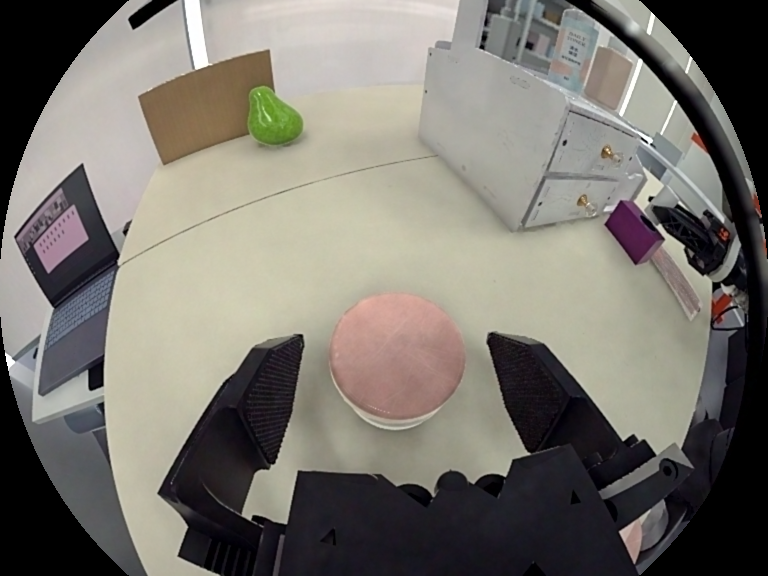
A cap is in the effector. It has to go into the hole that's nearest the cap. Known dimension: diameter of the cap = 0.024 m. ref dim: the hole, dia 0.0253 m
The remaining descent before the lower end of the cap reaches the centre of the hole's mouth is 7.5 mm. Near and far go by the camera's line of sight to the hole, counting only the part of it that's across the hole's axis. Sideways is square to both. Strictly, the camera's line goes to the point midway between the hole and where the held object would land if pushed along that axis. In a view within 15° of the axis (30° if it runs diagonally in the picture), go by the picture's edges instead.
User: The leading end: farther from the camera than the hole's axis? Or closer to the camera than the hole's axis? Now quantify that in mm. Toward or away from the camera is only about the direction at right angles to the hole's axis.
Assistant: Can't tell exactly from this view: somewhere between 8 mm closer and 11 mm farther. A closer look or another angle would help.
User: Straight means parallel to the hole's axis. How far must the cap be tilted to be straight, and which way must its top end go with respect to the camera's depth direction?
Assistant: 5 degrees, top end toward the camera
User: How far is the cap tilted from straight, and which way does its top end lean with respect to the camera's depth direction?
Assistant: 5 degrees, top end away from the camera
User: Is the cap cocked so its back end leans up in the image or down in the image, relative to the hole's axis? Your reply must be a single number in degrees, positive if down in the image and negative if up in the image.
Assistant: 6
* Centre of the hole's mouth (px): (647, 223)
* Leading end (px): (650, 217)
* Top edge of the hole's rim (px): (640, 215)
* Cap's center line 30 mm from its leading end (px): (666, 199)
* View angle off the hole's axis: 74 degrees
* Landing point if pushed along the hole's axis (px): (647, 222)
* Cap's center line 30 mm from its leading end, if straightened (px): (664, 197)
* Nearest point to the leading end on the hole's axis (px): (651, 218)
